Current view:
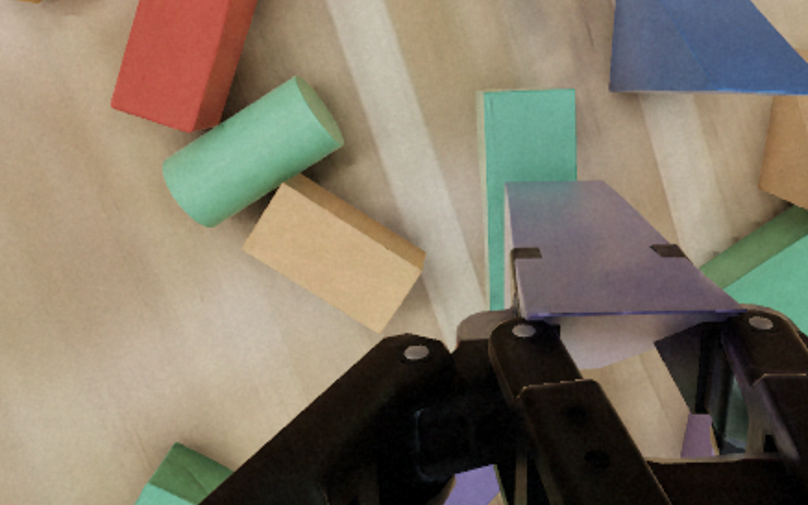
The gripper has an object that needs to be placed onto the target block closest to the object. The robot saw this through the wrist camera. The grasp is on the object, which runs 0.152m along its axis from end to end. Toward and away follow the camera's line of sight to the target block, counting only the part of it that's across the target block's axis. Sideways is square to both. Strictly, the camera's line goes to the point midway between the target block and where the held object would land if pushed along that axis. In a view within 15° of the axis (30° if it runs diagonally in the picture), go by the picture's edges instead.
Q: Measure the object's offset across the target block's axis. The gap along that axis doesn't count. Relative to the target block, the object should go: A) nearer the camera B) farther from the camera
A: B
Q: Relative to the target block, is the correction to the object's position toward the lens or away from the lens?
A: Away from the lens
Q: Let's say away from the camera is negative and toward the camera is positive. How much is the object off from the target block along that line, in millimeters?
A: +2 mm
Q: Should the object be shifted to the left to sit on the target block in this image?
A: Yes
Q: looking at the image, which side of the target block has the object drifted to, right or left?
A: right
